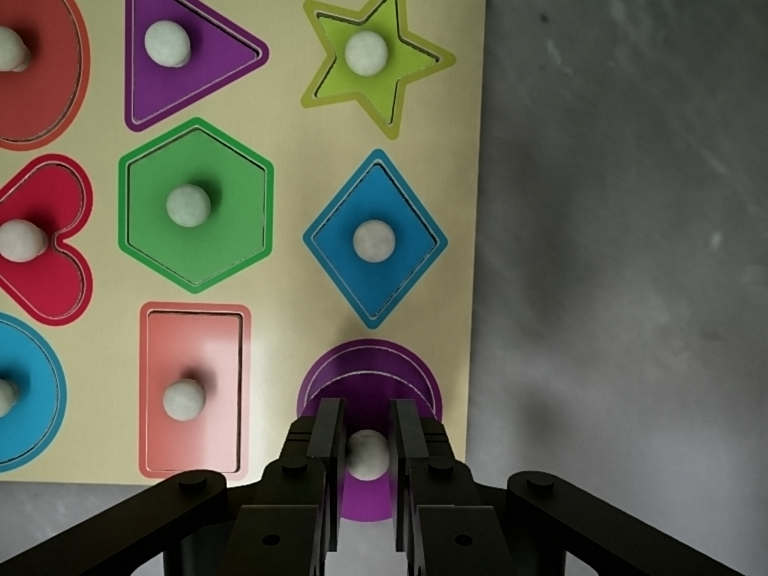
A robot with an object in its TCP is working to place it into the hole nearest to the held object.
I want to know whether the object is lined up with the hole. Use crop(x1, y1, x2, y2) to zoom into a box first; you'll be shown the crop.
crop(220, 256, 540, 576)
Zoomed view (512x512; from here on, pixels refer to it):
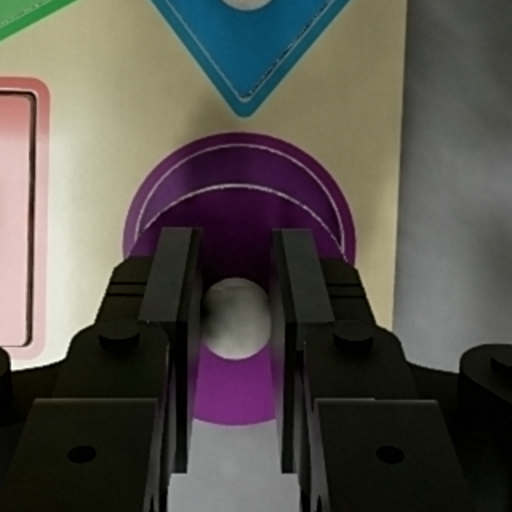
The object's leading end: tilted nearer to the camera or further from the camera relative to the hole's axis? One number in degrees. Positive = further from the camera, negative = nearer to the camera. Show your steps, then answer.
If it were straight, the object would be seen about 19° from end-on
It's seen about 14° from end-on
Its tail end leans 19 - 14 = 5° nearer to the camera, so its leading end points further from the camera
Answer: 5
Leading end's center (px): [236, 301]
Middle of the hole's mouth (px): [239, 248]
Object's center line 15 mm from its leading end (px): [235, 325]
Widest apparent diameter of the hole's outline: 207 px
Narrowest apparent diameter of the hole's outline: 200 px
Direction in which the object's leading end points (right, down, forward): [-0.02, 0.02, 1.00]
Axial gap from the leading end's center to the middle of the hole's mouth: 26.5 mm
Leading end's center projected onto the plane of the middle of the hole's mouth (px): [238, 258]
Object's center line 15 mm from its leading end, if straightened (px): [234, 332]
